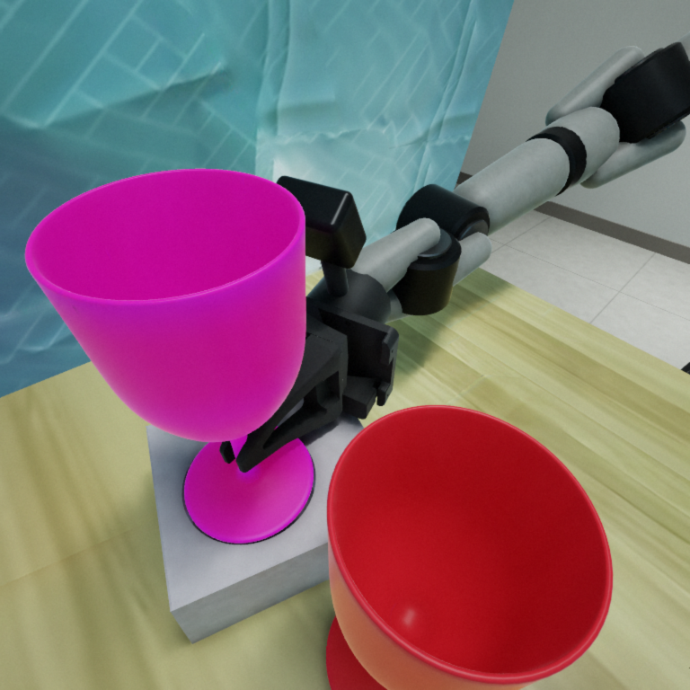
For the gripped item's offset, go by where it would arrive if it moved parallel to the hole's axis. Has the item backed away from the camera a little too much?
No

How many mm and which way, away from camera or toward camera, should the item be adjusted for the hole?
1.6 mm away from the camera.

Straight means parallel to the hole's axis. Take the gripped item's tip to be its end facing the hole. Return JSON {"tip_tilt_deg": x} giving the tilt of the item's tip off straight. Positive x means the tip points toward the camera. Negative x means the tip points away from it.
{"tip_tilt_deg": -3}

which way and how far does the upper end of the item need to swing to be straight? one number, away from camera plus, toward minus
+3°

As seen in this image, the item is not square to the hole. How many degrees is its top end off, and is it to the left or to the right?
3 degrees, to the left
